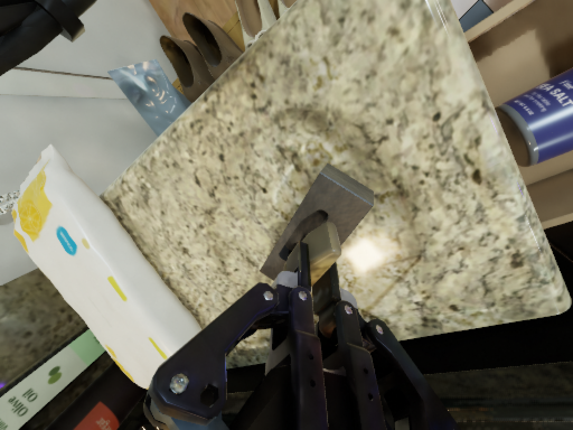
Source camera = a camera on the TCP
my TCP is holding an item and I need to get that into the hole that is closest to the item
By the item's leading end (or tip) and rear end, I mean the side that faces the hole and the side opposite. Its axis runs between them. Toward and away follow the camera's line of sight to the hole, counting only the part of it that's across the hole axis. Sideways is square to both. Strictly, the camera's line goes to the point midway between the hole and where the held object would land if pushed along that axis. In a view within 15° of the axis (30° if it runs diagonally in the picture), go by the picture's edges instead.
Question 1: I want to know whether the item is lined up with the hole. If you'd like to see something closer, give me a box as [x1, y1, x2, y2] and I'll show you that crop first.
[220, 180, 350, 310]
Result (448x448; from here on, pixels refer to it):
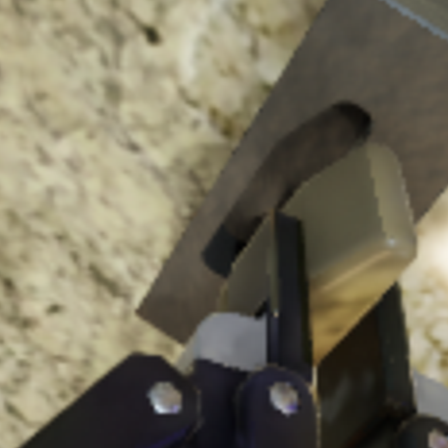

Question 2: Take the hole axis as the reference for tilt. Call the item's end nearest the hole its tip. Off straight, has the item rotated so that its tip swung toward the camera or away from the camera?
Toward the camera

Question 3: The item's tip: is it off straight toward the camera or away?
Toward, by 8°.

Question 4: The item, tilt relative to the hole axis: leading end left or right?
Left

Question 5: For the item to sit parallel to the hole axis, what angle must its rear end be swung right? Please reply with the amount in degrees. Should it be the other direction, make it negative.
-20

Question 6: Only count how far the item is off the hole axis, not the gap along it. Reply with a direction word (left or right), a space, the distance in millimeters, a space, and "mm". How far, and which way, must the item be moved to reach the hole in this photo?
left 6.7 mm
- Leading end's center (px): [301, 225]
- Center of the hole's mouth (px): [281, 195]
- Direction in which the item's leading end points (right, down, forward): [0.02, -0.61, 0.79]
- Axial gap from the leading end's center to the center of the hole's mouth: 1.11 cm
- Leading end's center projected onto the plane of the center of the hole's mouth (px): [313, 201]
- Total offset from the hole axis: 0.72 cm
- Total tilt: 22°
